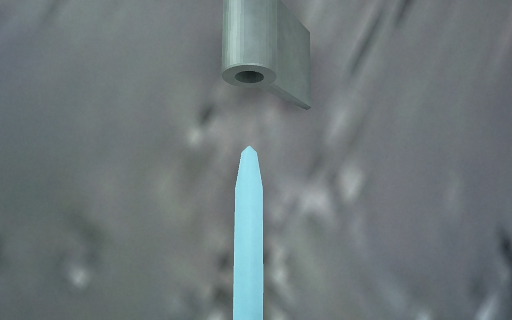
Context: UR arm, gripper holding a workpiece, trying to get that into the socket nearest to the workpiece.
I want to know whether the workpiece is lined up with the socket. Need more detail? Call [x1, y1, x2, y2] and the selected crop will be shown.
[90, 0, 340, 250]
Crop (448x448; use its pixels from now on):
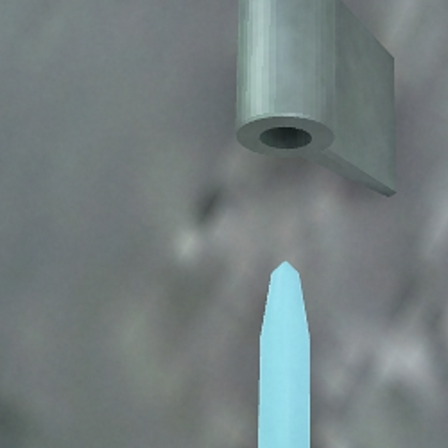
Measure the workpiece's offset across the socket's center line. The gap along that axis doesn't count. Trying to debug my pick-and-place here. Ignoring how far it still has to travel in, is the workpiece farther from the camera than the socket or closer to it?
Farther
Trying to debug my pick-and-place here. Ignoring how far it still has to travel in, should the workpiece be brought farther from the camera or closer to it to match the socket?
Closer
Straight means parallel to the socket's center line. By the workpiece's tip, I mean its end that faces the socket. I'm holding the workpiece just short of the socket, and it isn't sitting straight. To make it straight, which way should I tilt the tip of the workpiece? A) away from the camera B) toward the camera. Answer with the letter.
A
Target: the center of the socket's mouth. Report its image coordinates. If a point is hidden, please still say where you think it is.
[285, 138]
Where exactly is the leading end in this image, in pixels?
[285, 260]
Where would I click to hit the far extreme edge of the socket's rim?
[285, 149]
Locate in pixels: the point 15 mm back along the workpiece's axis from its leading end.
[284, 351]
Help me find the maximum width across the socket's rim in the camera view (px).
52
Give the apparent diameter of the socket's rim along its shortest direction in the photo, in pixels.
22
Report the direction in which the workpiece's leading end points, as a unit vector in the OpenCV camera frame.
[0.01, -1.00, 0.07]
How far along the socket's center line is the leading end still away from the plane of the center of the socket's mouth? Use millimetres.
20 mm
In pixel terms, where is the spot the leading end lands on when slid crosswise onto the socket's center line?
[283, 255]
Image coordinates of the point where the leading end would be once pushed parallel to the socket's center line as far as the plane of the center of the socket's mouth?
[286, 147]
